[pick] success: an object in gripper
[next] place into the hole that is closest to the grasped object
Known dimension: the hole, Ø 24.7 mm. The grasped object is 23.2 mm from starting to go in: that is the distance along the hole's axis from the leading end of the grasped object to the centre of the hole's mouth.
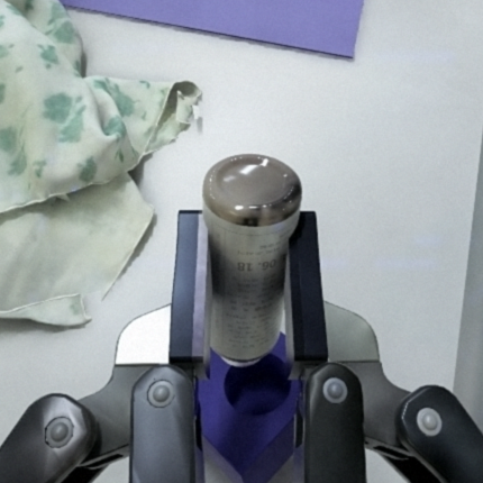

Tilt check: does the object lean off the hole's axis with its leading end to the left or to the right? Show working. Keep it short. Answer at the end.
Leading end at (241, 345)
50 mm back along its center line: (249, 239)
If it were straight, that would be at (215, 241)
The difference has a component of 33.1 px to the right
At about 3.84 px/mm, that's 33.1 / 3.84 = 8.6 mm
Its back end leans asin(8.6 / 50) = 10° that way, so its leading end points to the left
=> Left
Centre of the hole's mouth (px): (257, 382)
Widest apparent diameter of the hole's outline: 69 px
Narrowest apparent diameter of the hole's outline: 62 px
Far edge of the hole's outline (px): (250, 353)
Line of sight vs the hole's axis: 29 deg
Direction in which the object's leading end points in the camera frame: [-0.09, 0.72, 0.69]
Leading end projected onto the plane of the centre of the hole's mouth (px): (250, 379)
